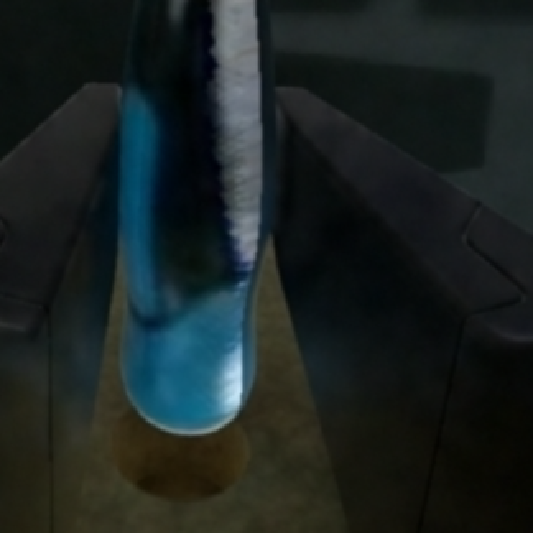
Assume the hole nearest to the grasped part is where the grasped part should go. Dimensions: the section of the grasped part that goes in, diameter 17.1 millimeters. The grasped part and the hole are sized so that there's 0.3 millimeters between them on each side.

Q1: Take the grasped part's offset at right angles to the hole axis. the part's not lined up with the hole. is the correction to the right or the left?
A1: to the left
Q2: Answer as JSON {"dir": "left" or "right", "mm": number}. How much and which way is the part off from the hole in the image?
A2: {"dir": "right", "mm": 0.7}
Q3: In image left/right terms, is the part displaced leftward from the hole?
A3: No
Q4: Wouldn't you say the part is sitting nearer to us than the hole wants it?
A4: No
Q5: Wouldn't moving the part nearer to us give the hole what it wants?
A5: Yes
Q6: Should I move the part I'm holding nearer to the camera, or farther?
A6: I should move it nearer.
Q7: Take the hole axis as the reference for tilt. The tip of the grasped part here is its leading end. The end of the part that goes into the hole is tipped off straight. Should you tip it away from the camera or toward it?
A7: toward
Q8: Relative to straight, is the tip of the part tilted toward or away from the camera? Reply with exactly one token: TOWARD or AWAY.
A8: AWAY
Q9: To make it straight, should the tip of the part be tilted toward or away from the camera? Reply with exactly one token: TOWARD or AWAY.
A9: TOWARD
